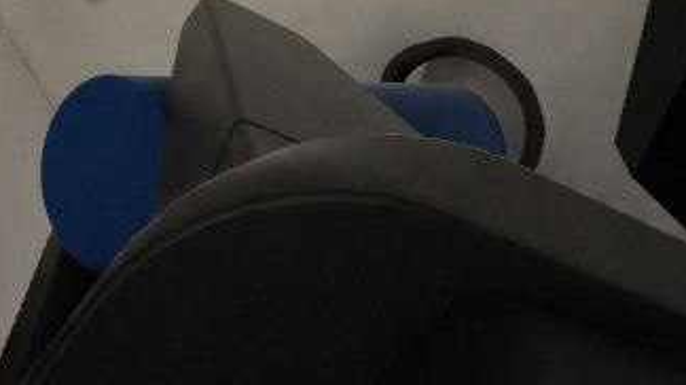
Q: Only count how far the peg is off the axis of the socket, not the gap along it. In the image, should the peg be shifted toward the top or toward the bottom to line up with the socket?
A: Toward the bottom
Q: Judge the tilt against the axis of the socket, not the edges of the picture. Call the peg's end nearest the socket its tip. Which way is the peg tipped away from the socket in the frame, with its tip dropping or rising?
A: dropping
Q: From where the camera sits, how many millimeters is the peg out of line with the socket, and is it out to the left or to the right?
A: 3 mm, to the right
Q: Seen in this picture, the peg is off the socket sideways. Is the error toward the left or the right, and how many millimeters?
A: Toward the right, 3 mm
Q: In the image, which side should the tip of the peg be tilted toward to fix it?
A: Left
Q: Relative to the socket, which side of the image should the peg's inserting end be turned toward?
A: Left
